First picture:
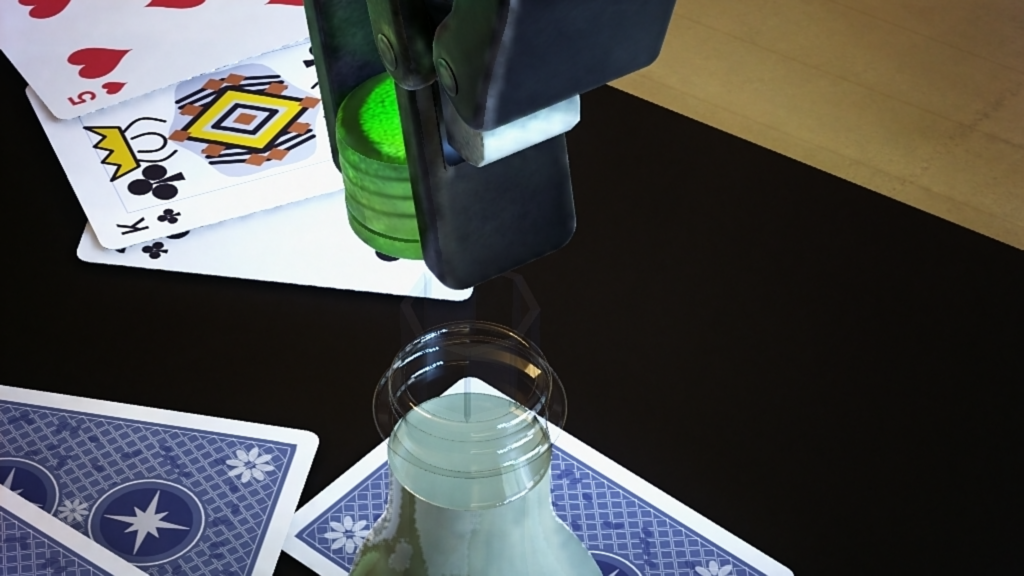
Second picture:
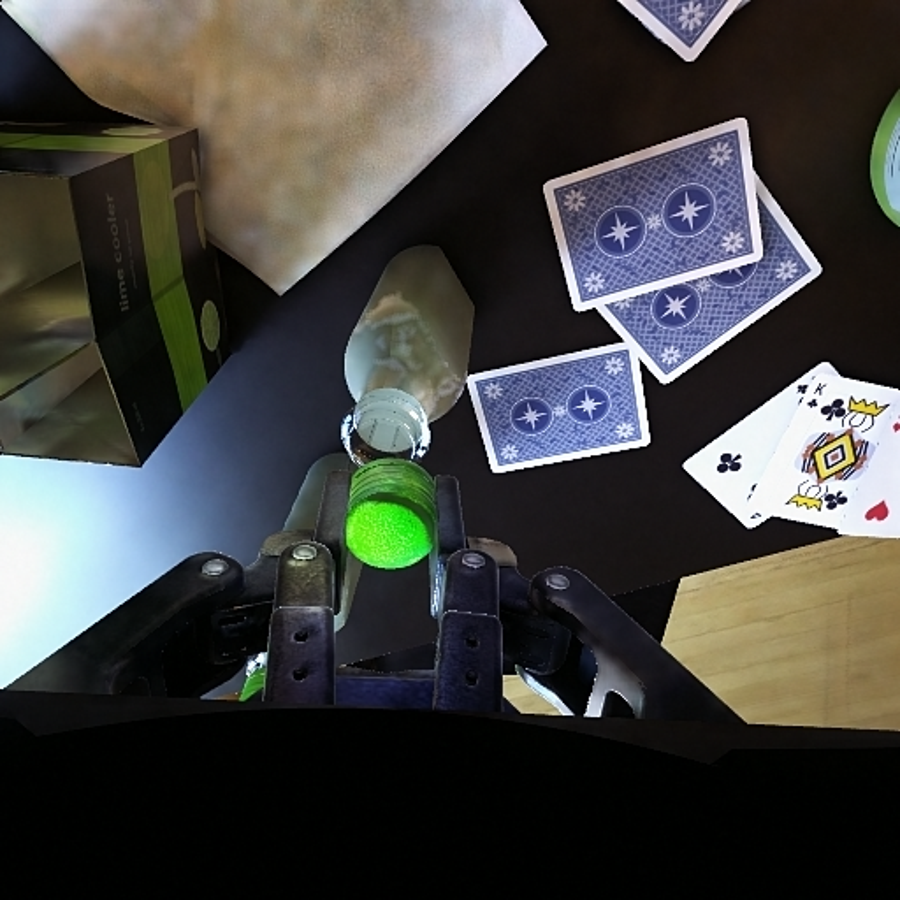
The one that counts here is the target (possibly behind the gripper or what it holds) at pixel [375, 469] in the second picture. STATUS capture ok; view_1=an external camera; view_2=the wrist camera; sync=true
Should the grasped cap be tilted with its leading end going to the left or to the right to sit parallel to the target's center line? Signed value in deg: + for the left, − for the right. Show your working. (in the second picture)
Leading end at (391, 496)
10 mm back along its center line: (391, 516)
If it were straight, that would be at (386, 517)
The difference has a component of 4.0 px to the right
At about 3.67 px/mm, that's 4.0 / 3.67 = 1.1 mm
Its back end leans asin(1.1 / 10) = 6° that way, so its leading end points to the left
Answer: -6
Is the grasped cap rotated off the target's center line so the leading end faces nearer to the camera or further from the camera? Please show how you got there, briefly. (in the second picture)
Leading end at (391, 496)
10 mm back along its center line: (391, 516)
If it were straight, that would be at (386, 517)
The difference has a component of 2.2 px nearer to the camera
At about 2.9 px/mm, that's 2.2 / 2.9 = 0.8 mm
Its back end leans asin(0.8 / 10) = 5° that way, so its leading end points further from the camera
Answer: further
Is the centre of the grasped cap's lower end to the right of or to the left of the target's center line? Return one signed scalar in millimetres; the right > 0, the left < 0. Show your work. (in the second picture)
Leading end at (391, 496), target at (375, 469)
Gap along the axis ≈ 14.9 mm
Pushed straight on, it lands at (398, 467)
Its miss has a component of 22.1 px to the right
Scale that way ≈ 3.3 px/mm
Offset = 22.1 / 3.3 = 6.7 mm
Answer: 6.7
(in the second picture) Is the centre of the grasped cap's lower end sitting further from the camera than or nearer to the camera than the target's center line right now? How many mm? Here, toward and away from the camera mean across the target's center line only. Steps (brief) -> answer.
The second picture: leading end at (391, 496), target at (375, 469)
The first picture: leading end at (435, 207), target at (470, 307)
Let g be the gap along the axis, d the offset away from the second picture's camera, and s the offset to the right in the second picture
s ≈ 6.7 mm
In the second picture it looks 5.8 mm out along the axis: 0.57 g + 0.82 d - 0.02 s = 5.8
In the first picture it looks -5.1 mm across the axis (right is positive): 0.95 d - 0.32 s = -5.1
Solving: g = 14.9 mm, d = -3.1 mm
Answer: nearer, 3.1 mm
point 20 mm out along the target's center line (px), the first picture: (470, 205)
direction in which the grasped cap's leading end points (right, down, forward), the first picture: [0.10, 0.78, 0.62]
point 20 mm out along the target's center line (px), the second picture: (363, 509)
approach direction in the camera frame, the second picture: [0.07, -0.53, 0.85]
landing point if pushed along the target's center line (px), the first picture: (436, 282)
